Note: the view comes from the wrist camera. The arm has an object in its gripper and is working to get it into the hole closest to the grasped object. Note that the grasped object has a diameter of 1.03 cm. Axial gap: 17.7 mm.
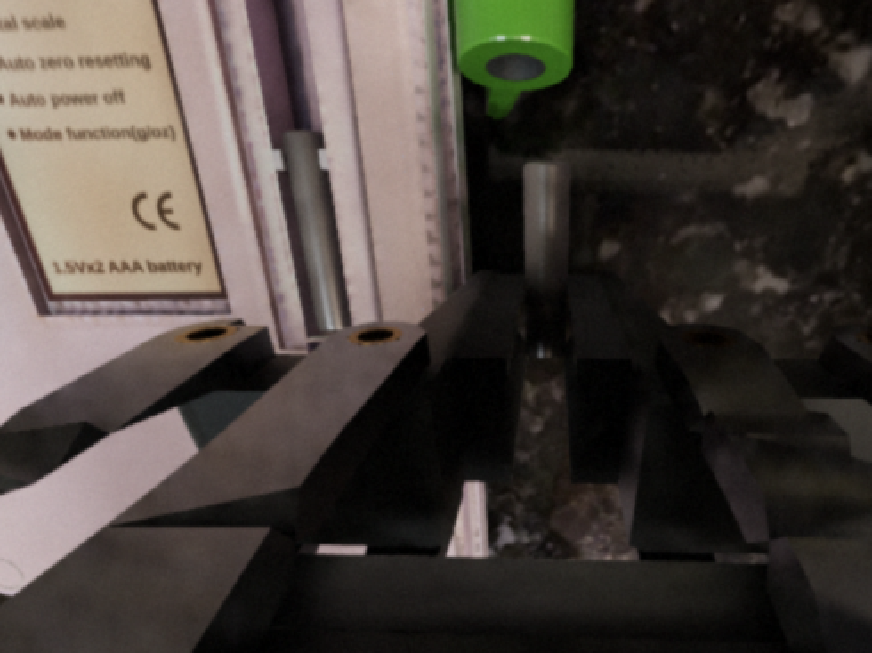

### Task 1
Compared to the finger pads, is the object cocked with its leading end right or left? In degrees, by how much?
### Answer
0°
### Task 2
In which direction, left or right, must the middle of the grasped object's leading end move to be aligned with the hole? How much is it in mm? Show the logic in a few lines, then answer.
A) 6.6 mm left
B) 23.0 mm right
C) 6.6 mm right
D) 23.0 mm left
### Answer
Leading end at [547, 162], hole at [515, 68]
Gap along the axis ≈ 17.7 mm
Pushed straight in, it lands at [547, 64]
Its miss has a component of 31.8 px right
Scale that way ≈ 4.85 px/mm
Offset = 31.8 / 4.85 = 6.6 mm
Final answer: A
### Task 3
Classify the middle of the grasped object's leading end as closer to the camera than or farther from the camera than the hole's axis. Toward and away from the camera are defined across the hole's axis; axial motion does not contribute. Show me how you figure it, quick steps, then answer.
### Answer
Leading end at [547, 162], hole at [515, 68]
Gap along the axis ≈ 17.7 mm
Pushed straight in, it lands at [547, 64]
Its miss has a component of 4.0 px closer to the camera
Scale that way ≈ 2.21 px/mm
Offset = 4.0 / 2.21 = 1.8 mm
Final answer: closer
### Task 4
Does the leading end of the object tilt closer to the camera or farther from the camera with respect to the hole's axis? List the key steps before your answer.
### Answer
If it were straight, the object would be seen about 78° from end-on
It's seen about 85° from end-on
Its rear end leans 85 - 78 = 7° farther from the camera, so its leading end points closer to the camera
Final answer: closer
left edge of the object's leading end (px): [523, 162]
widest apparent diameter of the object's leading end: 47 px
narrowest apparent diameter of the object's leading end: 5 px
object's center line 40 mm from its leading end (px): [545, 341]
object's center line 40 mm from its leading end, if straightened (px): [547, 345]
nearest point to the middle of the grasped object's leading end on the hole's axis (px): [517, 164]
